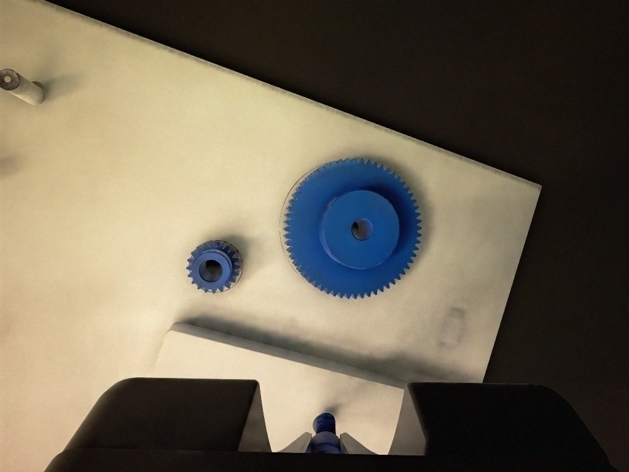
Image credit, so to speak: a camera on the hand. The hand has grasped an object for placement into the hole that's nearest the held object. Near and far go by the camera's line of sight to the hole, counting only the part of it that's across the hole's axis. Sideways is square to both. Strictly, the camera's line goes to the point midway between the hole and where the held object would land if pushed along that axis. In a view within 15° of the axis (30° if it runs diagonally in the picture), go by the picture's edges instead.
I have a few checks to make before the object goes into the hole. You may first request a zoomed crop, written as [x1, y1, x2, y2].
[290, 370, 390, 470]
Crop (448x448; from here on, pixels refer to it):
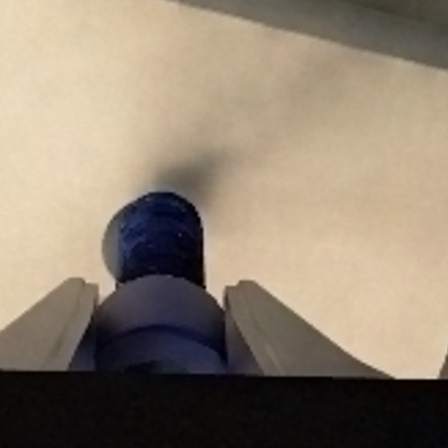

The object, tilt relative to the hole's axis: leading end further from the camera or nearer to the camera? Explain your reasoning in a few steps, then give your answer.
Leading end at (160, 230)
20 mm back along its center line: (160, 346)
If it were straight, that would be at (208, 348)
The difference has a component of 19.6 px nearer to the camera
At about 11.32 px/mm, that's 19.6 / 11.32 = 1.7 mm
Its back end leans asin(1.7 / 20) = 5° that way, so its leading end points further from the camera
Final answer: further

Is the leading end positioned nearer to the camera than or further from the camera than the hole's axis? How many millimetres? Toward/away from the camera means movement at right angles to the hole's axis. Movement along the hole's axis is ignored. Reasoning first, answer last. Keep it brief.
Leading end at (160, 230), hole at (149, 244)
Gap along the axis ≈ 3.8 mm
Pushed straight in, it lands at (152, 210)
Its miss has a component of 29.0 px nearer to the camera
Scale that way ≈ 9.84 px/mm
Offset = 29.0 / 9.84 = 2.9 mm
Final answer: nearer, 2.9 mm

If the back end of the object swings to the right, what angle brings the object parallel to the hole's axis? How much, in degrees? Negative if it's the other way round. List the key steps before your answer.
Leading end at (160, 230)
20 mm back along its center line: (160, 346)
If it were straight, that would be at (208, 348)
The difference has a component of 44.2 px to the left
At about 12.14 px/mm, that's 44.2 / 12.14 = 3.6 mm
Its back end leans asin(3.6 / 20) = 10° that way, so its leading end points to the right
Final answer: +10

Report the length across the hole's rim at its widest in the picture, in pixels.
96 px

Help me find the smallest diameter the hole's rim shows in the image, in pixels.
87 px

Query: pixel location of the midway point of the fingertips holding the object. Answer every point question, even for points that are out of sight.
(153, 324)

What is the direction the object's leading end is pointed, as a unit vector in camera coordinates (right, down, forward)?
[0.03, -0.02, 1.00]

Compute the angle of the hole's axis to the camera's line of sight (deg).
30 deg

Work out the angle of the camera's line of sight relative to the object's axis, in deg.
26 deg

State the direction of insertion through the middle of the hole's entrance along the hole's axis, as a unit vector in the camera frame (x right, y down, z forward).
[-0.17, -0.04, 0.98]
